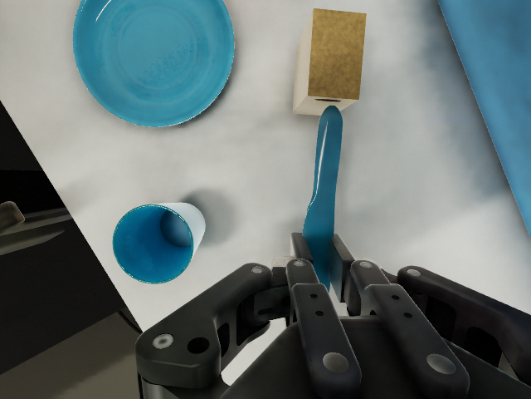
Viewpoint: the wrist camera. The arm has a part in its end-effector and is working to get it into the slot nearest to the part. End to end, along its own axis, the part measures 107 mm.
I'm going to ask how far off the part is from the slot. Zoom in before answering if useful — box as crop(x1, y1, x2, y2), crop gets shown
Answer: crop(270, 80, 380, 190)
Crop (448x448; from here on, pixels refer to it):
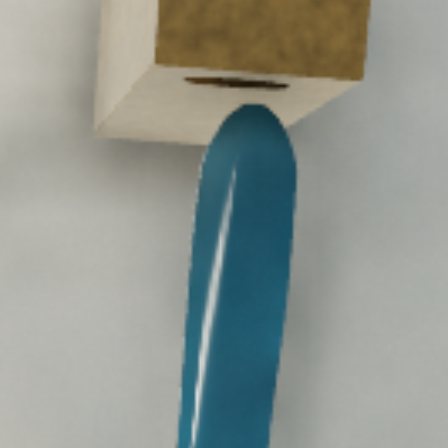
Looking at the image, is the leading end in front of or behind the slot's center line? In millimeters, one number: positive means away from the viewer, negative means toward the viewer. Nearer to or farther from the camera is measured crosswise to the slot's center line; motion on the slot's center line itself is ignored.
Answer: +2
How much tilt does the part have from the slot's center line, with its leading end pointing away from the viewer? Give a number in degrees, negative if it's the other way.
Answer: 0
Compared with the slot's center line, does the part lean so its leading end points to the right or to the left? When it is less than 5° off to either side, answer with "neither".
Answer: neither
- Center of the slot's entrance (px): (236, 83)
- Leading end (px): (254, 105)
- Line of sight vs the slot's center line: 76°
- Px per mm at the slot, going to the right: 8.0
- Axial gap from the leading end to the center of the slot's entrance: 2 mm
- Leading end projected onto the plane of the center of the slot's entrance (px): (255, 86)
